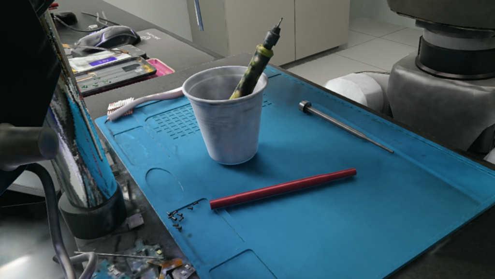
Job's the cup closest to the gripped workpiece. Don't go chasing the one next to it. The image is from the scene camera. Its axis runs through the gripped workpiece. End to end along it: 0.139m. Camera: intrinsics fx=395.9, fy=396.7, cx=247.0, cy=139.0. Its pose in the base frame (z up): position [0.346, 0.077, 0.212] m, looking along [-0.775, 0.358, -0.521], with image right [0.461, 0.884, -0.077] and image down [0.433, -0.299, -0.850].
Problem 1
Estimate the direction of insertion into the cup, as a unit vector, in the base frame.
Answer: [0.00, 0.00, -1.00]

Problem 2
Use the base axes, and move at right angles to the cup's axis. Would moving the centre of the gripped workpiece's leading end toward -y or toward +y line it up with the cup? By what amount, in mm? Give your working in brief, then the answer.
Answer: Move to the right ≈ 13.5 mm, along [0.36, 0.93, 0.00]
Move further from the camera ≈ -3.8 mm, along [-0.93, 0.36, 0.00]
y: 13.5 × 0.93 + -3.8 × 0.36 = 11.2 mm
So: +y, 11.2 mm

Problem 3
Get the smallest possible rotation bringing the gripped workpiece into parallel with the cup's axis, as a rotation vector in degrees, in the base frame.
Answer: [0, 4, 0]

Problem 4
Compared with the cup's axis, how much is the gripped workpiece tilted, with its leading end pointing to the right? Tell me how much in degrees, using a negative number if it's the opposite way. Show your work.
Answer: Leading end at (201, 30)
10 mm back along its center line: (199, 16)
If it were straight, that would be at (199, 16)
The difference has a component of 0.4 px to the left
At about 1.35 px/mm, that's 0.4 / 1.35 = 0.3 mm
Its top leans asin(0.3 / 10) = 2° that way, so its leading end points to the right
So: +2

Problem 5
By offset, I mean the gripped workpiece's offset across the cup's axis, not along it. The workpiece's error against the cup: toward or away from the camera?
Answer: Away

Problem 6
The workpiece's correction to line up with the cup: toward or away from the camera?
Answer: Toward

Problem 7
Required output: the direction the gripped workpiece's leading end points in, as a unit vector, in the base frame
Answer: [0.07, 0.00, -1.00]

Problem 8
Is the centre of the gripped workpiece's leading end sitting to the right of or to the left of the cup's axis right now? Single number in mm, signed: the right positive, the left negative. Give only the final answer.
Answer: -13.5

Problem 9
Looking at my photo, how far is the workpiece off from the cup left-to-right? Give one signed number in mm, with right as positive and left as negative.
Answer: -13.5 mm
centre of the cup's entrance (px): (225, 81)
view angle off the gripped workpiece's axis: 78°
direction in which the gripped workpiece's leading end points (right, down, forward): [0.11, 0.88, 0.47]
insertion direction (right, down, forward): [0.08, 0.85, 0.52]
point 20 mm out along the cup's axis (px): (222, 58)
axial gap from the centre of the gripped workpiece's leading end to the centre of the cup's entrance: 42.2 mm
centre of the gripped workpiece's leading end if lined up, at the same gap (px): (219, 29)
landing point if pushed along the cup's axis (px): (208, 82)
